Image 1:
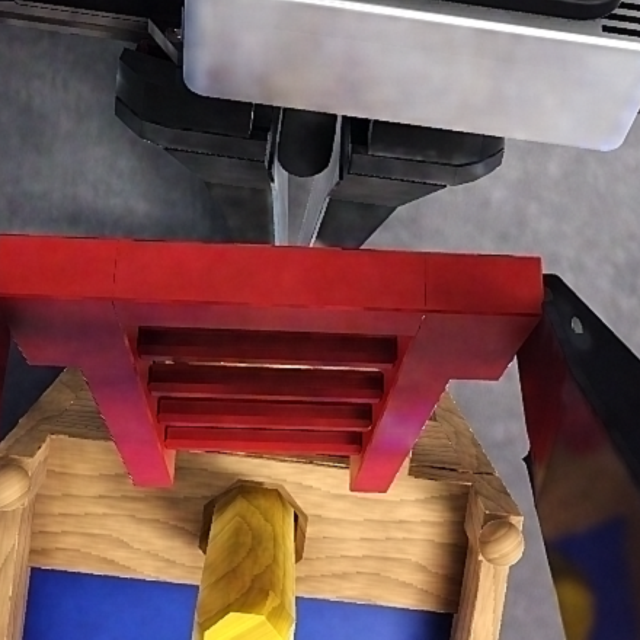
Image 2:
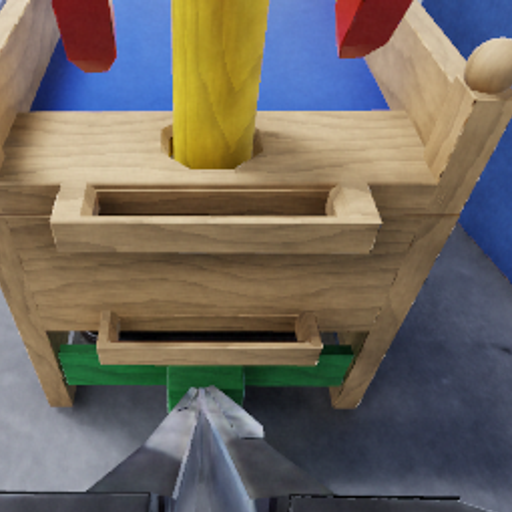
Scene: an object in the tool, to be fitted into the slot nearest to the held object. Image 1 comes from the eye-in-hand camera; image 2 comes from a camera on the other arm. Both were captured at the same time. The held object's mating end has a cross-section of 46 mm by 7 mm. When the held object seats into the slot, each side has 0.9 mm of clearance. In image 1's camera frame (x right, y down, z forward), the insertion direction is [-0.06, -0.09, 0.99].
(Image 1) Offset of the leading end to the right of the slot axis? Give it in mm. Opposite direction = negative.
-0.3
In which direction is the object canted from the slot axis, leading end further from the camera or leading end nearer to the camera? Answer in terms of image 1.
further
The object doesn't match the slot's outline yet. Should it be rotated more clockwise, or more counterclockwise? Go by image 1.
It should be rotated more clockwise.
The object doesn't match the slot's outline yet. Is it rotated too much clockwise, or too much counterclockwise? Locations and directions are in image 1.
It's rotated too much counterclockwise.
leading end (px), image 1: [262, 476]
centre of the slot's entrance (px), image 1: [266, 436]
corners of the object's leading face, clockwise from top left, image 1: [145, 460], [378, 466], [378, 492], [142, 485]
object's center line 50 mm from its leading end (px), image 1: [265, 404]
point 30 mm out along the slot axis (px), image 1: [263, 481]
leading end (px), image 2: [223, 55]
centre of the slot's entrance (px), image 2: [213, 198]
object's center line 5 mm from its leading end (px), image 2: [227, 30]
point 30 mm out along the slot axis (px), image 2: [223, 29]
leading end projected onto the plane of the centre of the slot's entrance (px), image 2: [215, 198]
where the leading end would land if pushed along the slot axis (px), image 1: [265, 436]
